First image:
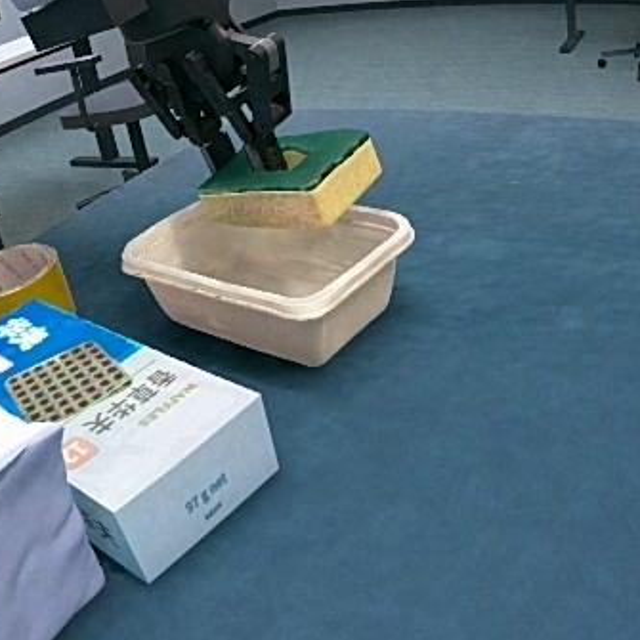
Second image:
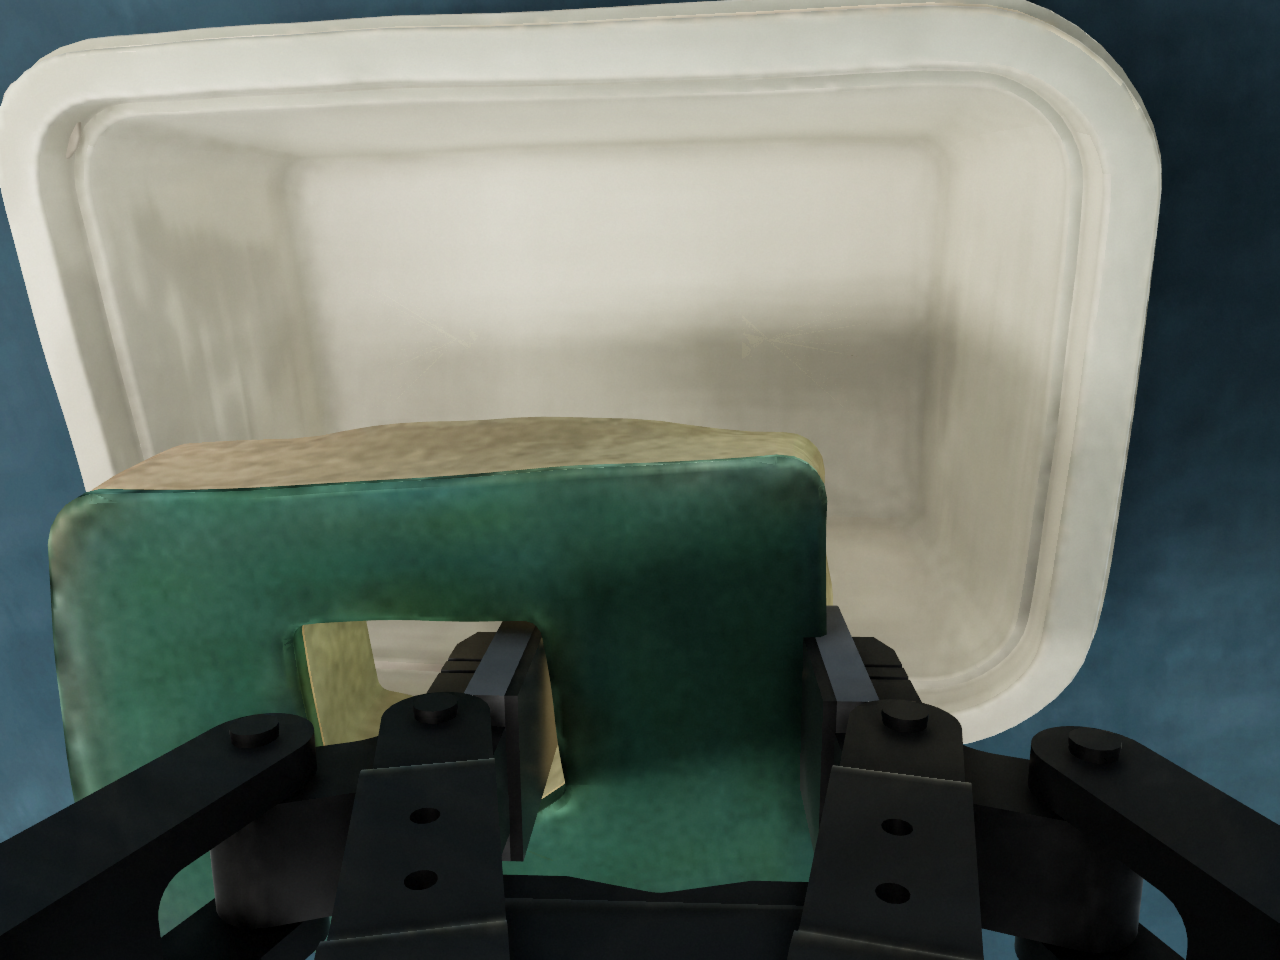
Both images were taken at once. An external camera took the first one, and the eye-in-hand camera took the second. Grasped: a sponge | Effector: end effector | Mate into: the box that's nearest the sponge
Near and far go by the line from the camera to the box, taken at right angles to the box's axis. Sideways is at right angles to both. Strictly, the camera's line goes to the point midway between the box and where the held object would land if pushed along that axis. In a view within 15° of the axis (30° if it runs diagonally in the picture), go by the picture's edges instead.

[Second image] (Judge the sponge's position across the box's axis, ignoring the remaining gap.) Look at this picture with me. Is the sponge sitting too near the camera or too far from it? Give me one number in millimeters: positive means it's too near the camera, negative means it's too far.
-30 mm

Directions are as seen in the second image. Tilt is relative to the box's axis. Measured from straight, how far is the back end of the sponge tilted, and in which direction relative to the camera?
12°, toward the camera
